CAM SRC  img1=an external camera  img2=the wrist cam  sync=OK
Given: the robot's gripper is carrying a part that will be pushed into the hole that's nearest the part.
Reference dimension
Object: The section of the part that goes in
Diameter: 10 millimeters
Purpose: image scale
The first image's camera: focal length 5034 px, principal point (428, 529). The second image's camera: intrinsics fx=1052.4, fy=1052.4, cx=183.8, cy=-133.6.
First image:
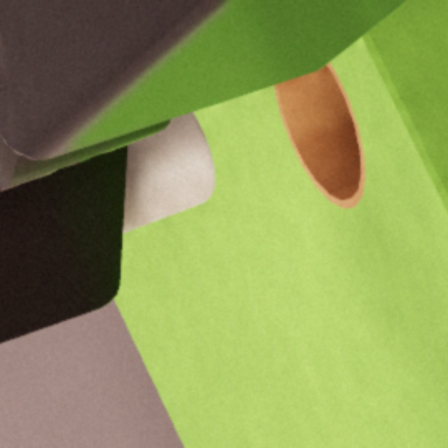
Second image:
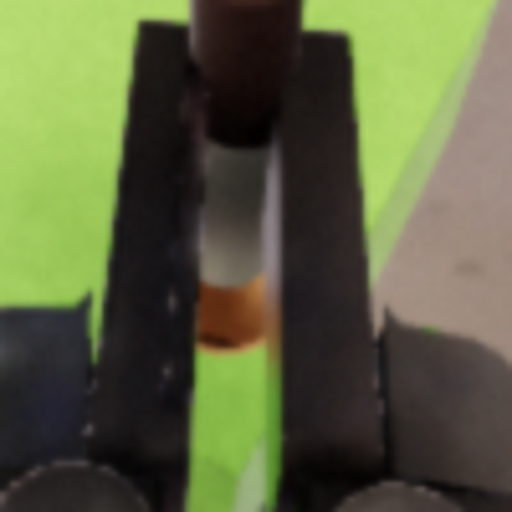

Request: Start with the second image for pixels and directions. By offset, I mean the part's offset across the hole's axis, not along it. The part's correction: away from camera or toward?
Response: Away from the camera.

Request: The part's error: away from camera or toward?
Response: Toward the camera.
